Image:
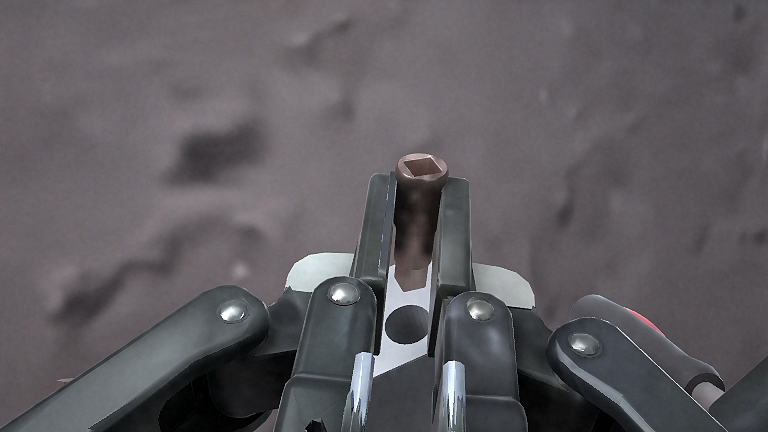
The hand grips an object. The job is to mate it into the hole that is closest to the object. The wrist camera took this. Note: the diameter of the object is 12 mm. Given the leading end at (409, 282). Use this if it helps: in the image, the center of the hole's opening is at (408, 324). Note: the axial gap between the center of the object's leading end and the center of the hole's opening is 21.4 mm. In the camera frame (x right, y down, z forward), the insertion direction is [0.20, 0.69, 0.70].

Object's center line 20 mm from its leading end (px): (416, 217)
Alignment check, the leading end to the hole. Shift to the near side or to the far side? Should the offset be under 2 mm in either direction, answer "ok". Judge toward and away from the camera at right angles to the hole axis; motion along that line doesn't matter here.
Far side
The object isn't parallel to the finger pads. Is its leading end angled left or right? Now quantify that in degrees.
0°
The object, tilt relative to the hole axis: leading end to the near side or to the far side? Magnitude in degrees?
7° to the near side
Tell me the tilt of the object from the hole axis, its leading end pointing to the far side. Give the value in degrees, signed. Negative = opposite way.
-7
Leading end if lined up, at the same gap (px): (393, 274)
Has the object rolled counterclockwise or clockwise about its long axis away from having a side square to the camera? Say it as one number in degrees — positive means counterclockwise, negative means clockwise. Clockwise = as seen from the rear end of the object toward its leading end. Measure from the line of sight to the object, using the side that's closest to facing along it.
27
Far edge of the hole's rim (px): (402, 305)
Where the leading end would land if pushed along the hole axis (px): (423, 332)
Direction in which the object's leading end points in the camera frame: [-0.06, 0.81, 0.58]
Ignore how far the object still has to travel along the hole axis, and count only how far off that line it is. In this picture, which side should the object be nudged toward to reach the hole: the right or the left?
It should be nudged toward the left.
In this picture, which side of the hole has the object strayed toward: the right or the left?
It has strayed toward the right.
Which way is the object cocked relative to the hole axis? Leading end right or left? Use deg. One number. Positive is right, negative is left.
-17
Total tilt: 18°
